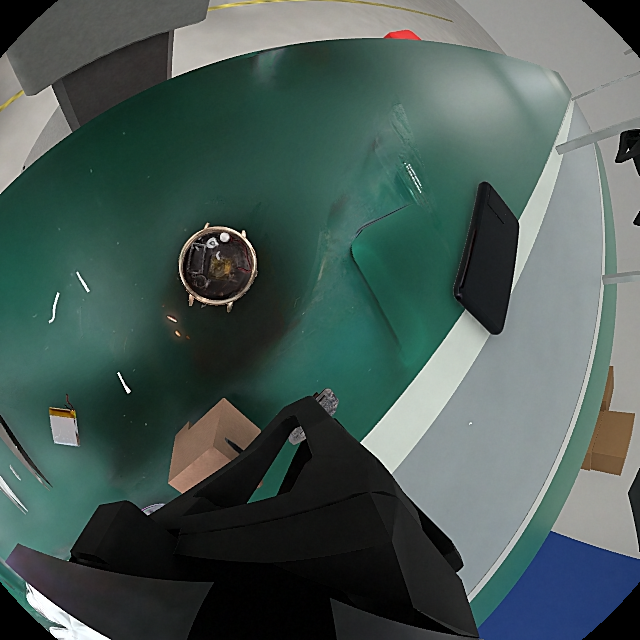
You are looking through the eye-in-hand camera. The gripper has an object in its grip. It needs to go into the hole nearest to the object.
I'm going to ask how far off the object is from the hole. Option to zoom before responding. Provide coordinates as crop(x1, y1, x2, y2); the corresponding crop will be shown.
crop(180, 350, 370, 540)
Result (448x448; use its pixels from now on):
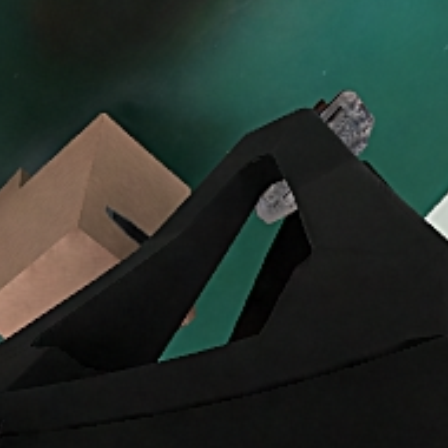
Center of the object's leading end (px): (259, 217)
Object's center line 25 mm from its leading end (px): (353, 116)
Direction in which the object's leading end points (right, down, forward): [-0.67, 0.70, -0.25]
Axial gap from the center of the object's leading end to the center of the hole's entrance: 15.8 mm
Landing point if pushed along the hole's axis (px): (197, 266)
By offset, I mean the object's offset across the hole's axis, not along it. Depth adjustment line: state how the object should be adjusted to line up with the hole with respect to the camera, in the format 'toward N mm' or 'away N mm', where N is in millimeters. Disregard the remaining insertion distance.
toward 9.7 mm
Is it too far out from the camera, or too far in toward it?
Too far out from the camera, 9.7 mm.
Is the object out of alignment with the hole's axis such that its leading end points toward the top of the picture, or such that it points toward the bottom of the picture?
Down
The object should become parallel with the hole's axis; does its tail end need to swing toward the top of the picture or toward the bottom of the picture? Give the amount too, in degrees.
Down, 7°
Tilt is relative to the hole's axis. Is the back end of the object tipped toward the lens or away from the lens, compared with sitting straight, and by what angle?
Away from the lens, 11°
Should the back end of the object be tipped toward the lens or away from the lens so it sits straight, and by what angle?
Toward the lens, 11°
